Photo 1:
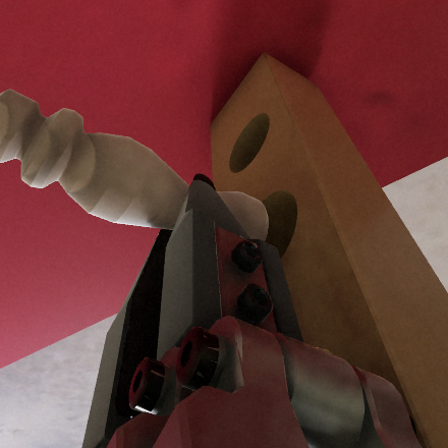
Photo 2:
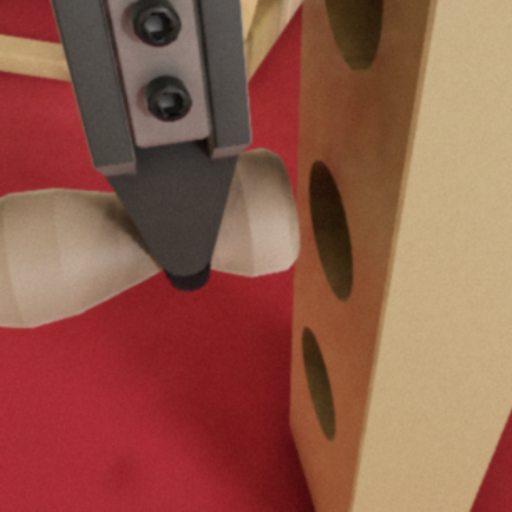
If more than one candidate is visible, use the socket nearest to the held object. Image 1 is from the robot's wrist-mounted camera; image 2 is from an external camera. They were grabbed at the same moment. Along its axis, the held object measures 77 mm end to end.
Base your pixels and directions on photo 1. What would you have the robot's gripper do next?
Move the held object 4.6 mm toward the top of the picture and 6.5 mm away from the viewer. Then push it straight in.
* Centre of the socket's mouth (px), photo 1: (266, 232)
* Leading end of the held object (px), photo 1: (247, 240)
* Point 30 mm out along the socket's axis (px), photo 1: (183, 191)
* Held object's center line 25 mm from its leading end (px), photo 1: (173, 202)
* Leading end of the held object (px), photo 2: (286, 206)
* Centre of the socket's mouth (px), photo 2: (329, 231)
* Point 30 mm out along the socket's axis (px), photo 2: (168, 257)
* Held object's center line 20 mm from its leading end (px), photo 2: (172, 224)
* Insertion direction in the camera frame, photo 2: [0.91, -0.16, 0.38]
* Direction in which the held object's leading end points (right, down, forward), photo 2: [0.92, -0.17, 0.36]
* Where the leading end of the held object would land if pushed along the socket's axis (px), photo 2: (331, 200)
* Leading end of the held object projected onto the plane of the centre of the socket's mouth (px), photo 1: (271, 251)
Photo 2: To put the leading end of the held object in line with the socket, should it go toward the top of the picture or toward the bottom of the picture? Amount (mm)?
5.8 mm down
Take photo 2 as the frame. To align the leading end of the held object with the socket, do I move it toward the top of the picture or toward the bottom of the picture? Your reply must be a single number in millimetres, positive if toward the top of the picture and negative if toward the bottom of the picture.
-5.8
